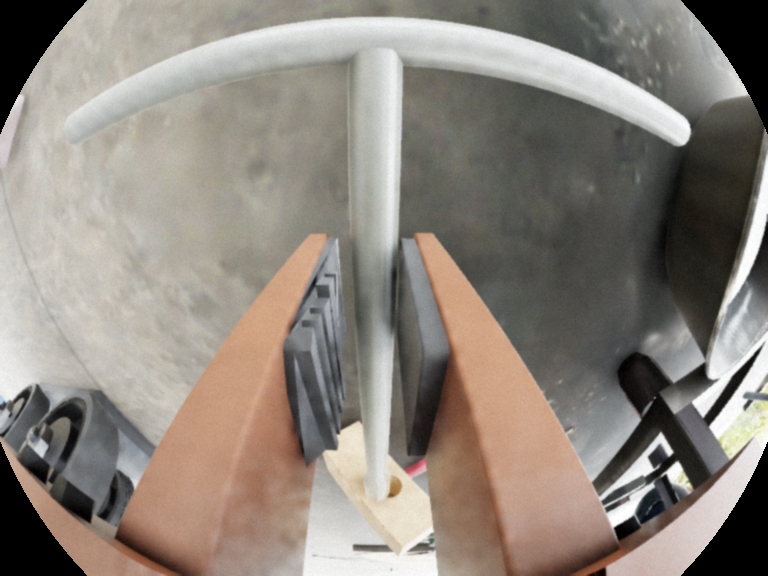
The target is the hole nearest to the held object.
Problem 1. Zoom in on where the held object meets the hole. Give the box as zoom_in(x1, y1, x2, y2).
zoom_in(310, 440, 410, 540)
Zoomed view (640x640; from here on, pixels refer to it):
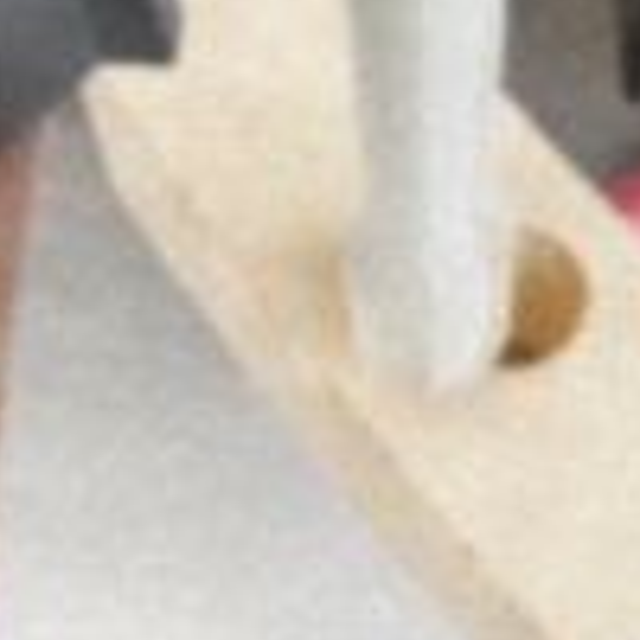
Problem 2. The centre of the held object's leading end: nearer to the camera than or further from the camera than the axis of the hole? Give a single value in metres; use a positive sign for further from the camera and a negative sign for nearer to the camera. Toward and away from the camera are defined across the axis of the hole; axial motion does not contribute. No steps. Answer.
-0.0050
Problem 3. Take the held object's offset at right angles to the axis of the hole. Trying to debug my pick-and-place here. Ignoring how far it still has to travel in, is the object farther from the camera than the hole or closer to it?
Closer
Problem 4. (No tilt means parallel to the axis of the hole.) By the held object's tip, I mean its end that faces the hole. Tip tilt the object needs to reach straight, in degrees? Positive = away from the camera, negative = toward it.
-2°
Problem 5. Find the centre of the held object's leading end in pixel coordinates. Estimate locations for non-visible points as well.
(430, 323)
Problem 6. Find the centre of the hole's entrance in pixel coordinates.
(502, 294)
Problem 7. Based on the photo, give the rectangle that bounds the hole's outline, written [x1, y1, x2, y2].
[416, 221, 589, 370]
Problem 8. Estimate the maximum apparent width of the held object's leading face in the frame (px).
154 px
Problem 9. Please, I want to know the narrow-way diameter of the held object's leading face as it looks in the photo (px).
133 px
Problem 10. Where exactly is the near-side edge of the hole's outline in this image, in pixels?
(502, 371)
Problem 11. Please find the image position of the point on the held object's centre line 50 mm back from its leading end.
(425, 119)
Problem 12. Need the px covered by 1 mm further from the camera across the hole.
8.9
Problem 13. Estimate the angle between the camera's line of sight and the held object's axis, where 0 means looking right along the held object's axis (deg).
18°
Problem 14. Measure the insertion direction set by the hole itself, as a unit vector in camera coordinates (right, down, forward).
[-0.01, 0.87, 0.49]
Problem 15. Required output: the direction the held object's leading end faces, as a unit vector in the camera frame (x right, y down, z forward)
[-0.01, 0.86, 0.52]
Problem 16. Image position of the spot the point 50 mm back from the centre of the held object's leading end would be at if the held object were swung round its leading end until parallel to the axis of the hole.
(421, 98)
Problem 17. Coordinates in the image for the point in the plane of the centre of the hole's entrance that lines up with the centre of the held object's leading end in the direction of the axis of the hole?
(431, 339)
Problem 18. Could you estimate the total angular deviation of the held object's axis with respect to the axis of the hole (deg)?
2°
